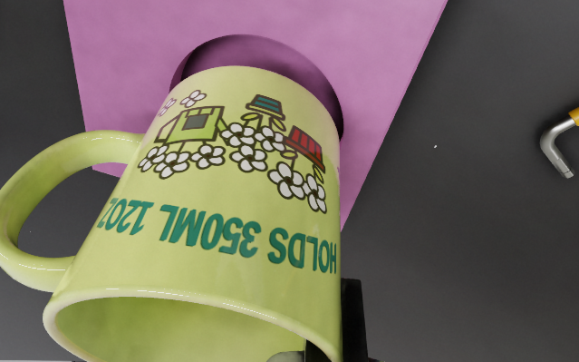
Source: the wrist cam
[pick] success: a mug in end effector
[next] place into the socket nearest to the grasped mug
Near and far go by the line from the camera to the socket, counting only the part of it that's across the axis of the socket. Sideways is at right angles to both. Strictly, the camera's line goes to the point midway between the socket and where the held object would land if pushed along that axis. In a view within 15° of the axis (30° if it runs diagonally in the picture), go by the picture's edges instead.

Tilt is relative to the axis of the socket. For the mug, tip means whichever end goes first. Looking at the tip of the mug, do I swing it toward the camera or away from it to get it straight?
Away
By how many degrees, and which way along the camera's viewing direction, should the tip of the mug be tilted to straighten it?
5.2° away from the camera
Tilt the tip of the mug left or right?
Right
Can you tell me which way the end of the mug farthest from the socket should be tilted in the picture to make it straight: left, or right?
Left
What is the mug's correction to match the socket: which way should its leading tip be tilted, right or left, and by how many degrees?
Right, 8.6 degrees
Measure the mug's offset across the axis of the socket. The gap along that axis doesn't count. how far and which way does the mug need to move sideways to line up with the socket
2.4 mm left
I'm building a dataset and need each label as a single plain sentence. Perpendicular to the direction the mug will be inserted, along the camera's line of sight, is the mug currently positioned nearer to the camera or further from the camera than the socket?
It is positioned further from the camera.
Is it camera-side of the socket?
No.
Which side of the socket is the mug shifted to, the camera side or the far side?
The far side, 5.3 mm.
